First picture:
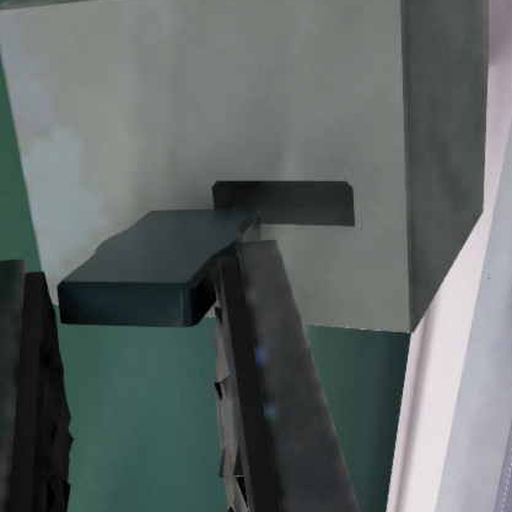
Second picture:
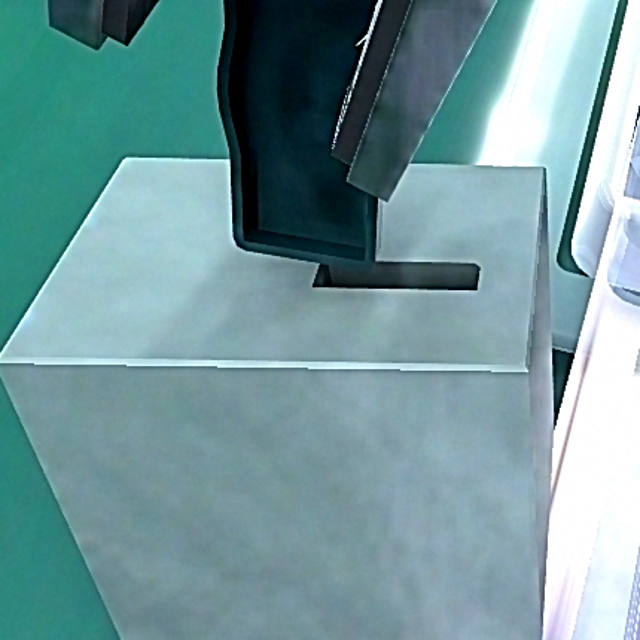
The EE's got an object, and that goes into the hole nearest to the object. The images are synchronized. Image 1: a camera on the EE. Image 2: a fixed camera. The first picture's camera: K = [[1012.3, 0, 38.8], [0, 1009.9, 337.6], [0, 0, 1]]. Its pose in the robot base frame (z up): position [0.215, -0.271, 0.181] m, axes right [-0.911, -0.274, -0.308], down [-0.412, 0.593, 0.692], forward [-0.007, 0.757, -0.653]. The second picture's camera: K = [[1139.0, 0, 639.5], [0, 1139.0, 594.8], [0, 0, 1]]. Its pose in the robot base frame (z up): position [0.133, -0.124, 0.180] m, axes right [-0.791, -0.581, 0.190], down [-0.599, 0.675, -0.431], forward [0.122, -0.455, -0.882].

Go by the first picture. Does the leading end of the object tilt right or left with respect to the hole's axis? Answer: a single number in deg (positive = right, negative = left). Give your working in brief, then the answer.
Leading end at (204, 225)
30 mm back along its center line: (130, 295)
If it were straight, that would be at (93, 324)
The difference has a component of 34.3 px right
At about 8.62 px/mm, that's 34.3 / 8.62 = 4.0 mm
Its tail end leans asin(4.0 / 30) = 8° that way, so its leading end points left
Answer: -8
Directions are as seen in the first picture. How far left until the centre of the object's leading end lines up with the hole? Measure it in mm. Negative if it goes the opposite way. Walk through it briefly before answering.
Leading end at (204, 225), hole at (280, 202)
Gap along the axis ≈ 3.8 mm
Pushed straight in, it lands at (216, 215)
Its miss has a component of 63.3 px left
Scale that way ≈ 7.44 px/mm
Offset = 63.3 / 7.44 = 8.5 mm
Answer: -8.5
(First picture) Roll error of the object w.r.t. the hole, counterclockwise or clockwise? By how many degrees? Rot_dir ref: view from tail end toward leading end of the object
1° clockwise
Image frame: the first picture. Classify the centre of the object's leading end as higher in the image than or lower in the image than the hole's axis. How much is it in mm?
3.7 mm lower
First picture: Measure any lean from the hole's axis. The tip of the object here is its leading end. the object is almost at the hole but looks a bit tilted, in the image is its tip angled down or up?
its tip is angled down.
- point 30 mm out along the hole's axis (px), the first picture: (182, 299)
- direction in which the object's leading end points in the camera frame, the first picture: [0.40, -0.34, 0.85]
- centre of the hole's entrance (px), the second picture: (397, 275)
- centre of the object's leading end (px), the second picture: (308, 252)
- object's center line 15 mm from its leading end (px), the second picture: (309, 114)
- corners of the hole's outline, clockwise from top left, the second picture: (321, 260), (481, 263), (476, 290), (311, 287)
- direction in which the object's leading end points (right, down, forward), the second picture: [-0.19, 0.75, 0.63]
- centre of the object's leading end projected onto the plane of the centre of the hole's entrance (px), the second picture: (314, 282)
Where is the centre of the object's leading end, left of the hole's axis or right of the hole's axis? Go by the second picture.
left
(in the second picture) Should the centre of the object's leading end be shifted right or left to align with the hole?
right
